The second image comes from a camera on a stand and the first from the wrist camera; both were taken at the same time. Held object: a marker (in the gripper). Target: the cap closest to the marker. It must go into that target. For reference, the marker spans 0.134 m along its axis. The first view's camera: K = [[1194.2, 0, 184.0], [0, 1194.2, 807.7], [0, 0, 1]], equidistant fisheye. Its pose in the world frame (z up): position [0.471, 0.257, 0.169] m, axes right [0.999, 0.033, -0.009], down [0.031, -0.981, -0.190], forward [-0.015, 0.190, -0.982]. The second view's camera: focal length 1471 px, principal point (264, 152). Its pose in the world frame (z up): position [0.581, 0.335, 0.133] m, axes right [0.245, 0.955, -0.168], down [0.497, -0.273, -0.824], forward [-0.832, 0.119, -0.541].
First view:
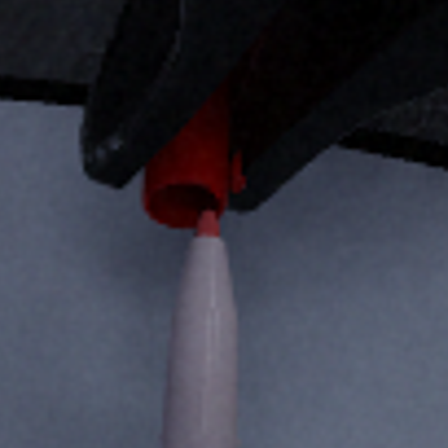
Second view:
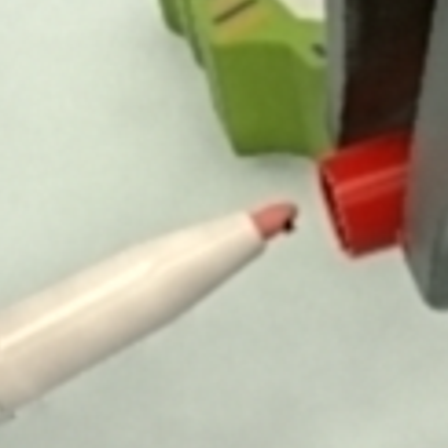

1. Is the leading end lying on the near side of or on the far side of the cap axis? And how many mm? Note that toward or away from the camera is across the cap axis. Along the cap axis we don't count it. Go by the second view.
4.7 mm to the near side

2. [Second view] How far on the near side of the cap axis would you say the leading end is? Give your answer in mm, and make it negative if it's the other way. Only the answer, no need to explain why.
+4.7

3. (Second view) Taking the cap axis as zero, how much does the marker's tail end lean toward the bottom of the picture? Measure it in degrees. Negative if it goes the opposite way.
+11.4

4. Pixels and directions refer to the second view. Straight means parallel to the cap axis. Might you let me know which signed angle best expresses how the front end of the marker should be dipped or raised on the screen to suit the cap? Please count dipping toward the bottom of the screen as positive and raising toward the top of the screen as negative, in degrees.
+11.4°

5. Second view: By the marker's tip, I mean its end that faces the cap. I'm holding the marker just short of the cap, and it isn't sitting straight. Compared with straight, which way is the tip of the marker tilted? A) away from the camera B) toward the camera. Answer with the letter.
B

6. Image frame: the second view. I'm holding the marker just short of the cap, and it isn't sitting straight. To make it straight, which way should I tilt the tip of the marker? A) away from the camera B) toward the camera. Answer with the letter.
A
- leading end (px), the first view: (208, 210)
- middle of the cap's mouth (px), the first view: (184, 205)
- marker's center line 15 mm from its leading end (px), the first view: (204, 324)
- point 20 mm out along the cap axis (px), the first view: (178, 335)
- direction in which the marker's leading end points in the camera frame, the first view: [0.04, -1.00, -0.08]
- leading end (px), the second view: (297, 208)
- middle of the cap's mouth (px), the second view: (333, 210)
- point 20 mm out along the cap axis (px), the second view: (134, 270)
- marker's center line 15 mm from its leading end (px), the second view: (157, 283)
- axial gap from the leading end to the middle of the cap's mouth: 3.8 mm
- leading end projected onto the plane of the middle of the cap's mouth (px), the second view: (336, 196)
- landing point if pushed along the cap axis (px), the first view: (209, 187)
